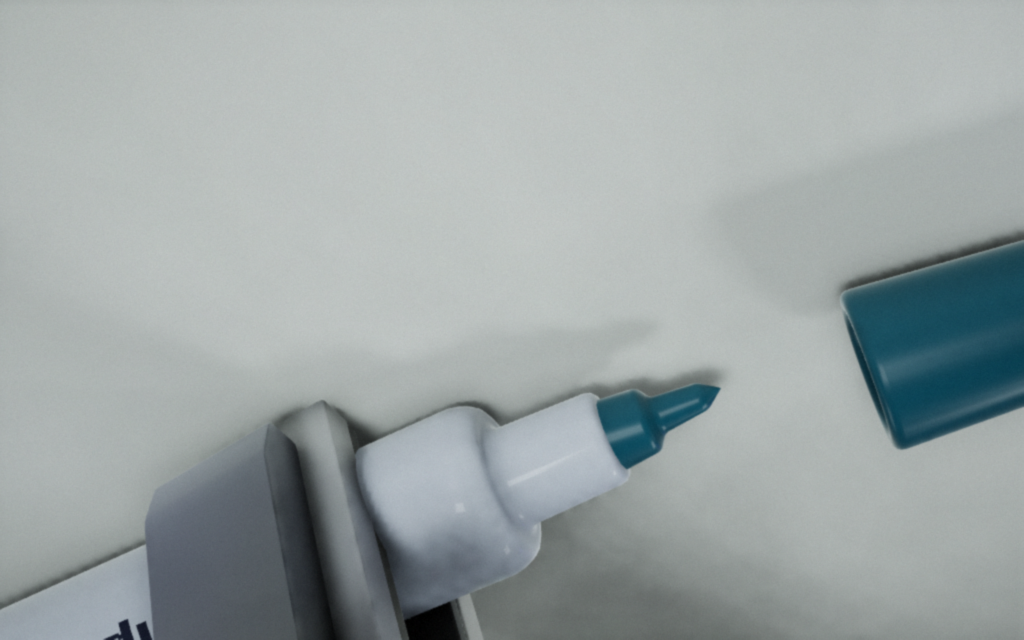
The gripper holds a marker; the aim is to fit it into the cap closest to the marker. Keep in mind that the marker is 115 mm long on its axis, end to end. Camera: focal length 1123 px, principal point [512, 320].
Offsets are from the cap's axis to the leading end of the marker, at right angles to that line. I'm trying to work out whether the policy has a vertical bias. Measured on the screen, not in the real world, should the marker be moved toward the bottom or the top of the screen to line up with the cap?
Bottom
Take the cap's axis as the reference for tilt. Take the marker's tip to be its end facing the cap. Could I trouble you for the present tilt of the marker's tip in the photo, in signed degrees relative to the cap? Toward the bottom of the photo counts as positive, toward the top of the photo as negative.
-5°
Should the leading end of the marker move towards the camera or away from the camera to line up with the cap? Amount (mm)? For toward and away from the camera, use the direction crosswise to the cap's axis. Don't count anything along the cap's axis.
towards, 2 mm
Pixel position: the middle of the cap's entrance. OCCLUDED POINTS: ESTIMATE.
[865, 372]
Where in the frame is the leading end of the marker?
[721, 388]
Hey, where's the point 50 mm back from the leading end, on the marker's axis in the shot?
[299, 568]
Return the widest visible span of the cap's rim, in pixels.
122 px
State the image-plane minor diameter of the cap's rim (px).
6 px
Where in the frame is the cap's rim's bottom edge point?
[886, 430]
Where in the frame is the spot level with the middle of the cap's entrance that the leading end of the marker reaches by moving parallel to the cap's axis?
[854, 344]
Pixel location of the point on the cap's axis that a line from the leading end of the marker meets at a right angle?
[729, 415]
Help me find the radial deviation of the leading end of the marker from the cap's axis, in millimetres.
3 mm
